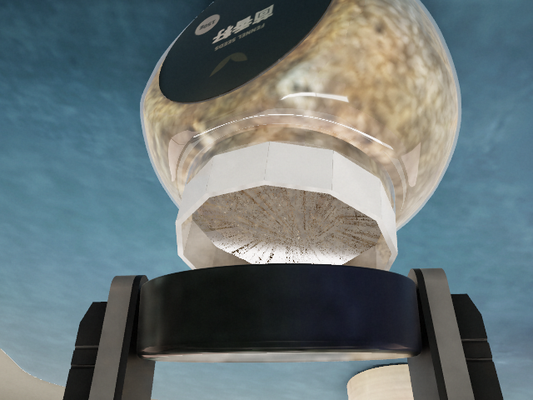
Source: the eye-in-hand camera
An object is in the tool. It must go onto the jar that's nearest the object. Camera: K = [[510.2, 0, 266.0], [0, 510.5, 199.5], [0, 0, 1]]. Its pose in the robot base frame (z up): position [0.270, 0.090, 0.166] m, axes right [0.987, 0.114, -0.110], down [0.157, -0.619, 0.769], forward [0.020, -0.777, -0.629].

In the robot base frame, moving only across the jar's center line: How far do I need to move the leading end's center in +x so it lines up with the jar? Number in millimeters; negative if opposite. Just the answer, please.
0.6

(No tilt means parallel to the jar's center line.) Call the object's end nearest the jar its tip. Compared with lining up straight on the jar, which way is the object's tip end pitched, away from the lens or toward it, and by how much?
Toward the lens, 20°

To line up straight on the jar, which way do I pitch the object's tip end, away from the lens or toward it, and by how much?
Away from the lens, 20°
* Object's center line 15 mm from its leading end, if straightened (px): (270, 351)
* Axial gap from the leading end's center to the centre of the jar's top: 12.0 mm
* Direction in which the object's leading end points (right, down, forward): [-0.01, -0.94, 0.33]

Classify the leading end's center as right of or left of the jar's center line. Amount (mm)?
Left, 0.4 mm

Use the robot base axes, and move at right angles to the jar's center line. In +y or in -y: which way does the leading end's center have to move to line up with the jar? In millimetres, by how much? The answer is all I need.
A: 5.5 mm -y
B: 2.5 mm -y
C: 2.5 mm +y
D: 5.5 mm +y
B
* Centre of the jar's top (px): (283, 254)

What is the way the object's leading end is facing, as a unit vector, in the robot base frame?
[-0.15, 0.33, -0.93]

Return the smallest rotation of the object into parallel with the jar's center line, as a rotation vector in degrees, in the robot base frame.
[-19, -9, 0]
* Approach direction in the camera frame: [0.11, -0.77, 0.63]
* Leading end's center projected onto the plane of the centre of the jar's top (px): (282, 248)
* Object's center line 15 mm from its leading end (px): (278, 357)
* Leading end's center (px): (277, 291)

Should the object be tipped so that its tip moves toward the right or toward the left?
Its tip should move toward the right.

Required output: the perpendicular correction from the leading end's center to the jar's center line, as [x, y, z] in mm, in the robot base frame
[0.6, -2.5, 0.0]

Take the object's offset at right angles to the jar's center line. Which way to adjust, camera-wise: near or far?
Far.

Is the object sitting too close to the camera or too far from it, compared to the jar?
Too close
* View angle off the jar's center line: 57°
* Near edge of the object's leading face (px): (288, 262)
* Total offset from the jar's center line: 2.5 mm
